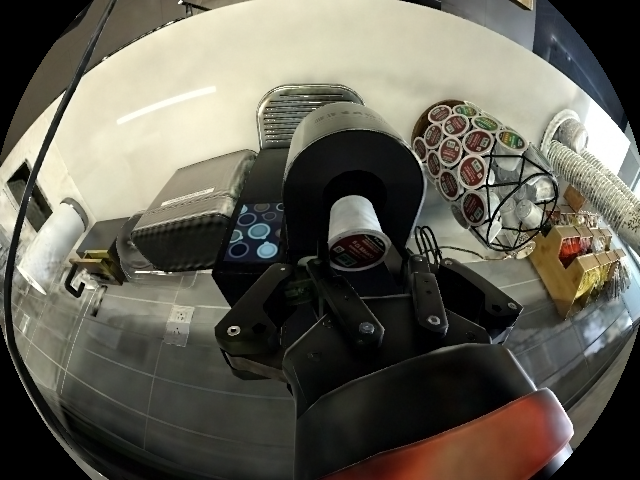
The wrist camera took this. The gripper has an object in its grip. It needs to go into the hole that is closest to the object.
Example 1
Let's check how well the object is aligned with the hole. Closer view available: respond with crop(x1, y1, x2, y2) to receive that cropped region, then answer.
crop(250, 110, 410, 270)
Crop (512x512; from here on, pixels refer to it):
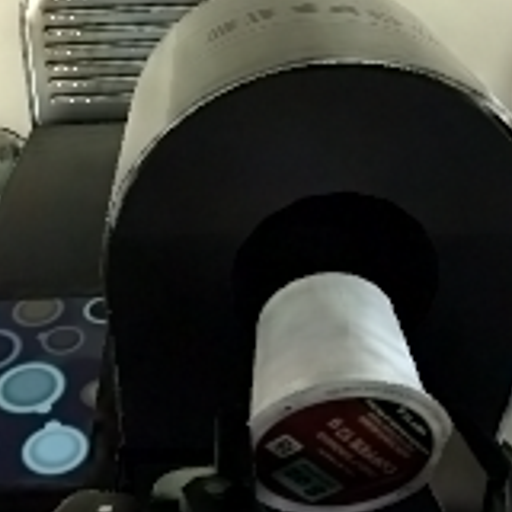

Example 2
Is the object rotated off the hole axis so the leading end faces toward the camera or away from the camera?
Toward

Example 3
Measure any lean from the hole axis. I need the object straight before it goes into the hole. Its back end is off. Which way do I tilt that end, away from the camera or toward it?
Toward the camera.

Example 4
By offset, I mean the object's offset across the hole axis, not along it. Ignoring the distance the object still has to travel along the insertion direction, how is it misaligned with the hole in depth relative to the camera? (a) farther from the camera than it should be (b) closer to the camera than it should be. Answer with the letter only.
a

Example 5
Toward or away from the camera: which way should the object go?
Toward the camera

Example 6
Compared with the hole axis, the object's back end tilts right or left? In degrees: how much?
Left, 2 degrees

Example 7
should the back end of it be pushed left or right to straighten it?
right
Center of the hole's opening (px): (335, 284)
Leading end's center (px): (324, 321)
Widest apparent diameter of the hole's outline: 212 px
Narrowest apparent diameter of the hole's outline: 170 px
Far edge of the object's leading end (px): (335, 365)
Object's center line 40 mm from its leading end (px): (341, 439)
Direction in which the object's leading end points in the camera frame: [0.00, -0.77, 0.64]
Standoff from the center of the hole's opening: 3 mm
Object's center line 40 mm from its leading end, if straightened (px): (347, 431)
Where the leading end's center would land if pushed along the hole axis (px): (323, 314)
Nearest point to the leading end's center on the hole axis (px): (337, 291)
